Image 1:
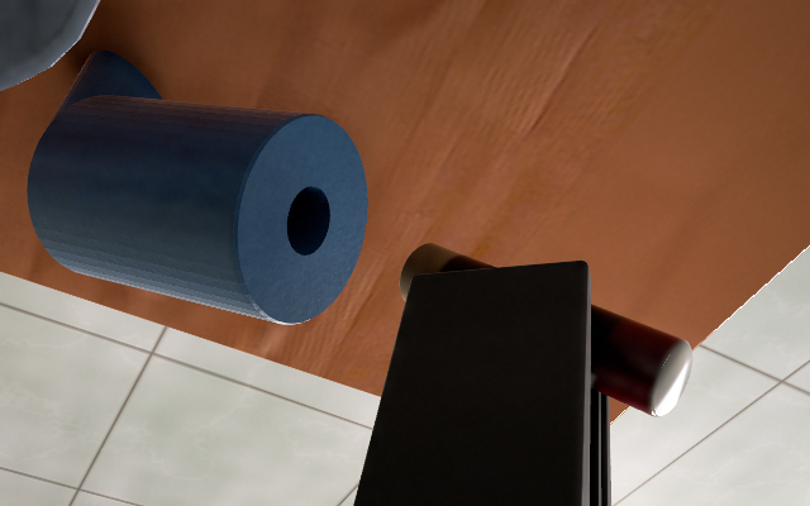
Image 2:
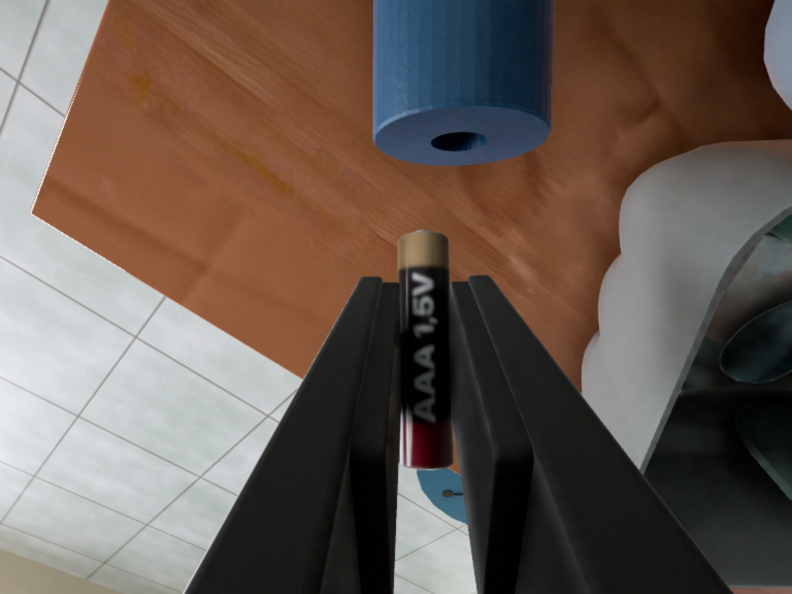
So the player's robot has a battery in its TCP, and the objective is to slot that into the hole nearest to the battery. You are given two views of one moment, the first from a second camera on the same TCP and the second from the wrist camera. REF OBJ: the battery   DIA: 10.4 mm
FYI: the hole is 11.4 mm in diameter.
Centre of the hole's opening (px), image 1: (309, 221)
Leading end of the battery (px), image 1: (414, 271)
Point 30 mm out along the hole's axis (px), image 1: (473, 248)
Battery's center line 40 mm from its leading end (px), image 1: (641, 366)
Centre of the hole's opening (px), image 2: (458, 142)
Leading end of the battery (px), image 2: (423, 232)
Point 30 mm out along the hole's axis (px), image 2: (456, 291)
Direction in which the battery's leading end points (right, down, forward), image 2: [0.00, -0.99, 0.17]
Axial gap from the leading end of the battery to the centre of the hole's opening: 18.2 mm
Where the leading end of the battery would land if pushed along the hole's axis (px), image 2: (423, 142)
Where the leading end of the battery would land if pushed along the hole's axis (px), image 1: (322, 253)

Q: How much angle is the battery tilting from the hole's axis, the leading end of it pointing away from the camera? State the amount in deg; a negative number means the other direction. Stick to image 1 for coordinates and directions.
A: 9

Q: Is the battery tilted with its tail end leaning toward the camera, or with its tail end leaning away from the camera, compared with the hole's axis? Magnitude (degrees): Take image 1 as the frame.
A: Toward, 9 degrees

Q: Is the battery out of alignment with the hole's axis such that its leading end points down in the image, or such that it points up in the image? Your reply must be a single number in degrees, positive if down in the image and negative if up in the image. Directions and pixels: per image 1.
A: -9

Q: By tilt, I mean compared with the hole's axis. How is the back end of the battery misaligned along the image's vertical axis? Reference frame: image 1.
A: Tilted down

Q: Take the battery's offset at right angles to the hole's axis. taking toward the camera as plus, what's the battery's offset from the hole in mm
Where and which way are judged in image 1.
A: -5.1 mm

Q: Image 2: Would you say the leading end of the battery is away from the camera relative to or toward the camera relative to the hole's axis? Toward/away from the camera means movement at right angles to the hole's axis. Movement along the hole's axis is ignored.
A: Toward

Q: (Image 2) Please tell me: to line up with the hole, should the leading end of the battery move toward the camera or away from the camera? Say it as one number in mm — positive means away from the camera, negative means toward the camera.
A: 0.9

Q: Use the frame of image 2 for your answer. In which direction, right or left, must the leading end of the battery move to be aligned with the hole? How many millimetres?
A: Right, 7.0 mm
